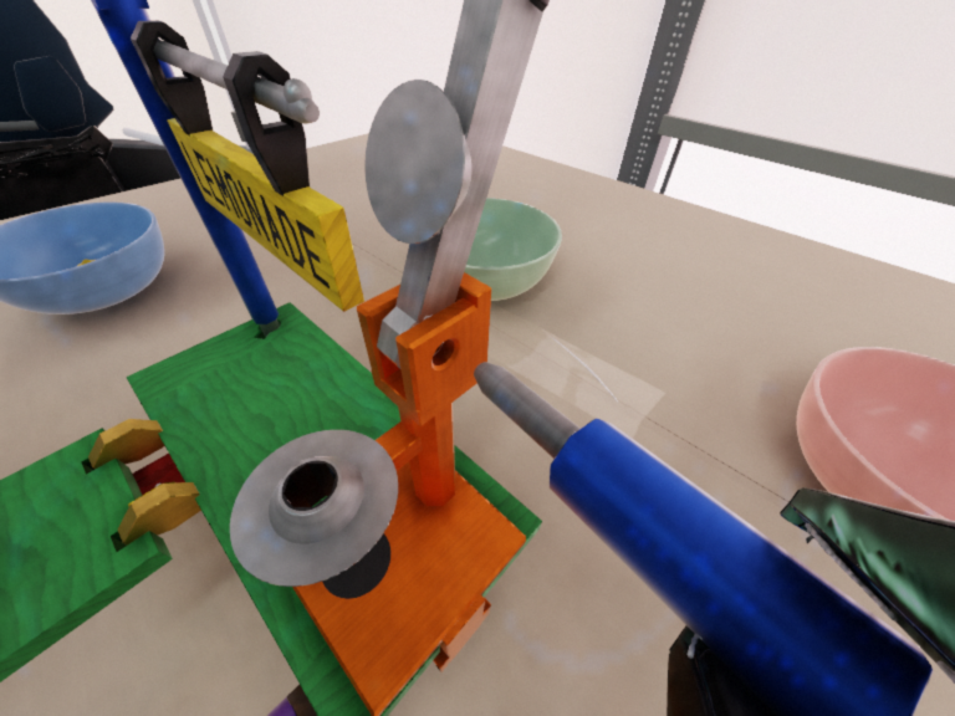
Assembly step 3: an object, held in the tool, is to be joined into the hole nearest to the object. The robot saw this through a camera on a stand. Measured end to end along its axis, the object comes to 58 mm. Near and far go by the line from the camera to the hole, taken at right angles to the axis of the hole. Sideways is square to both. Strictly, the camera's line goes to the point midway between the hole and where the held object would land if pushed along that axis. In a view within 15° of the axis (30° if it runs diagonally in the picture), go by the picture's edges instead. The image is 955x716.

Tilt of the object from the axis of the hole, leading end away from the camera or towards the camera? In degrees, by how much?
Away, 15 deg
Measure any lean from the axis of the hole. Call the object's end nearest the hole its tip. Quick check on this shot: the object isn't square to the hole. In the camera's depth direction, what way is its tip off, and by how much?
Away from the camera, 15°
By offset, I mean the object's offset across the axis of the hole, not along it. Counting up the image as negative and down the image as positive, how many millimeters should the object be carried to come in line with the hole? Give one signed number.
+1.6 mm
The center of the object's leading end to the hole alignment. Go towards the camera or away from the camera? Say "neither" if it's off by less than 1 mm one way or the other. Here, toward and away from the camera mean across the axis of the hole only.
Away
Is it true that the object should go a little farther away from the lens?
Yes
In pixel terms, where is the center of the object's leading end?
[481, 370]
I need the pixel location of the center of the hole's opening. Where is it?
[445, 354]
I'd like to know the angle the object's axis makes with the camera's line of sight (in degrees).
50 deg
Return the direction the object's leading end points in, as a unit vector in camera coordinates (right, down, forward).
[-0.57, -0.47, 0.67]
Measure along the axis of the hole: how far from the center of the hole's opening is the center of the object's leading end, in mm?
11.9 mm
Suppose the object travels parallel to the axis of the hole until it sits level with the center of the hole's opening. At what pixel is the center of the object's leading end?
[437, 338]
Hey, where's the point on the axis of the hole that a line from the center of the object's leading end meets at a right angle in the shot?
[486, 384]
